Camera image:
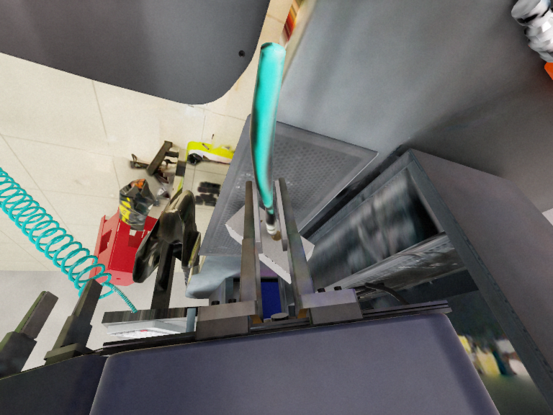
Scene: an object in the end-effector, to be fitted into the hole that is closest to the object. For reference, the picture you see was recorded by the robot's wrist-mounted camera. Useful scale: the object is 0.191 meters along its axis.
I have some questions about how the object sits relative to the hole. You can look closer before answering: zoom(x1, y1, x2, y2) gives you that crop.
zoom(240, 180, 340, 280)
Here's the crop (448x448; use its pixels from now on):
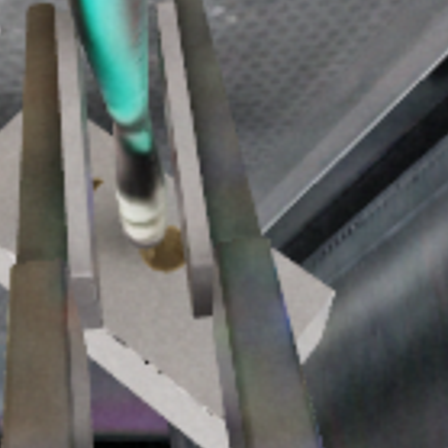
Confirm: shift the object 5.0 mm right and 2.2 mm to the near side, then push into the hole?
No. Tilt the object's rear end 8 degrees to the far side, pivoting on its leading end. Then make that move, and slide it straight in.
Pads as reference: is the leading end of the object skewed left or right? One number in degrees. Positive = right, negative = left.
-1
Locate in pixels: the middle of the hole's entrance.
(165,248)
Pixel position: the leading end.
(144,229)
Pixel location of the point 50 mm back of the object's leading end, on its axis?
(142,151)
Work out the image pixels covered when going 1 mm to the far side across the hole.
3.5
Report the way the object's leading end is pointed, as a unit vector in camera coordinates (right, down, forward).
[-0.01, 0.42, 0.91]
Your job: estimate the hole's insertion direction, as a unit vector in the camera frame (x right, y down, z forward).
[0.02, 0.54, 0.84]
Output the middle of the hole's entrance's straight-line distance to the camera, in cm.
25.5 cm
